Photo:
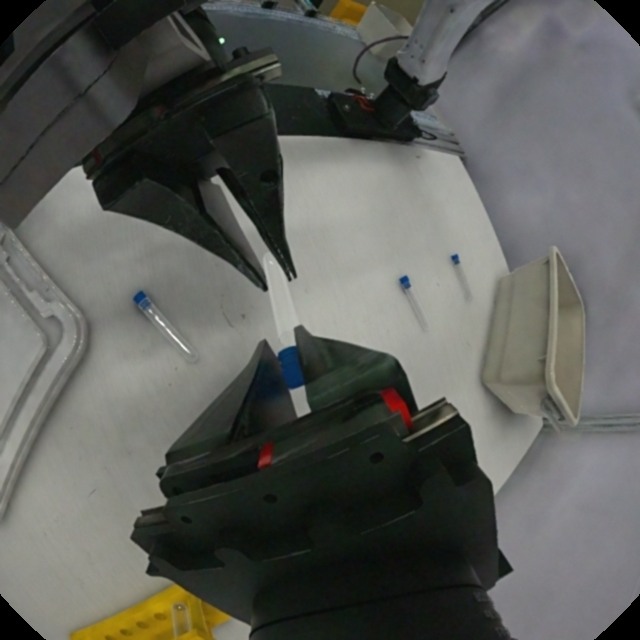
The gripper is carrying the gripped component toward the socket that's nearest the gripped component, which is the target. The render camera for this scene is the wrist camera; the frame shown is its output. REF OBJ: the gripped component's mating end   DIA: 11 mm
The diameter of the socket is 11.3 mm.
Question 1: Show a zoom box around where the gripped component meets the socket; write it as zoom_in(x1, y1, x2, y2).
zoom_in(220, 290, 350, 420)
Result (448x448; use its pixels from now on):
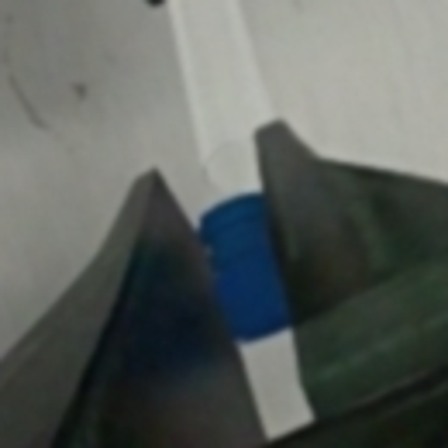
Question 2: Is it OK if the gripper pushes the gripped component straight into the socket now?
No. Swing the gripped component's tail end 8.1° to the left and 23.2° nearer to the camera, pivoting on its leading end. Shift the gripped component 3.2 mm to the right and 7.0 mm further from the camera. Then slide it straight in.
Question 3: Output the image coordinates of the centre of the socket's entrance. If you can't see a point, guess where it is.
[245, 167]
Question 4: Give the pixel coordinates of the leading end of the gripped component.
[231, 208]
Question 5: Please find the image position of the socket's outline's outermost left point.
[206, 177]
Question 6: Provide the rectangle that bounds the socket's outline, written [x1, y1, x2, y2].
[206, 140, 283, 193]
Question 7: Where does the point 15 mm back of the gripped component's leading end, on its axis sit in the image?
[276, 313]
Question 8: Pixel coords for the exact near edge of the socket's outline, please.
[239, 141]
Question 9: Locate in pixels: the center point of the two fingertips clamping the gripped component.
[258, 241]
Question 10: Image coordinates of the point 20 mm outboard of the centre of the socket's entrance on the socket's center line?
[275, 279]
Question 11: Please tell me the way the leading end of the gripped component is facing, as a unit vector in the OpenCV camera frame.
[-0.40, -0.86, 0.30]
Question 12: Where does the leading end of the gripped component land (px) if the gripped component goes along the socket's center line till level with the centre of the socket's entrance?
[215, 141]
